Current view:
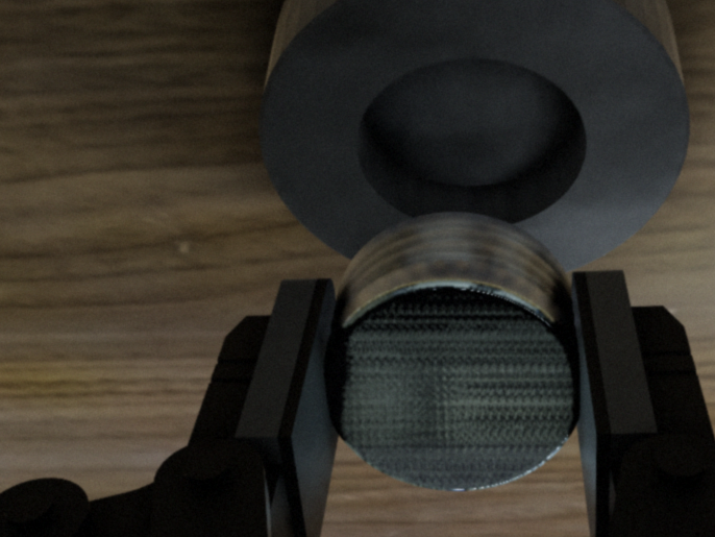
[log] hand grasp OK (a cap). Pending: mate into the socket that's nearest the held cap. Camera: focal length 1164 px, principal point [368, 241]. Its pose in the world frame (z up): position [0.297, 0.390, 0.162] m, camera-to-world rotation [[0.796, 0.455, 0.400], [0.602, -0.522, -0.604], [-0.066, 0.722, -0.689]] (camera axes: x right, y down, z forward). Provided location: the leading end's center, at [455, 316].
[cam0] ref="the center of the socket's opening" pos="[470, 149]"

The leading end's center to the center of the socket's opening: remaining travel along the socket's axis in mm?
31 mm
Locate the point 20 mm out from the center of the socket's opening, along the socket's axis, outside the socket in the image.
[469, 238]
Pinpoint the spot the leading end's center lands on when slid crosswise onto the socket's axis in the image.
[469, 295]
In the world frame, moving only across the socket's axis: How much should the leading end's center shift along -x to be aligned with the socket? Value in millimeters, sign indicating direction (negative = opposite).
2
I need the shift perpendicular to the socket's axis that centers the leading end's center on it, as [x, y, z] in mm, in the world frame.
[-1.6, 5.1, 0.0]
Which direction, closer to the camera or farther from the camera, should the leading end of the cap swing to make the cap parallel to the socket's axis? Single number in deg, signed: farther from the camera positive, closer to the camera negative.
-16
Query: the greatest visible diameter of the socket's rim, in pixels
229 px
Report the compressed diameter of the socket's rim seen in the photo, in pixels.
171 px
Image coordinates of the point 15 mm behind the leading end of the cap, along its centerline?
[452, 378]
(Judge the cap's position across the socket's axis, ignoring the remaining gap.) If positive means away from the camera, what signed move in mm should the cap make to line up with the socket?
-5 mm
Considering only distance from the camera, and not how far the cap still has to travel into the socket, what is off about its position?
It is too far from the camera
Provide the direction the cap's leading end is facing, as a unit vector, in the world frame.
[0.18, -0.20, -0.96]
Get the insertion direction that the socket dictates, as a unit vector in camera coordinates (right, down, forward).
[0.07, -0.72, 0.69]
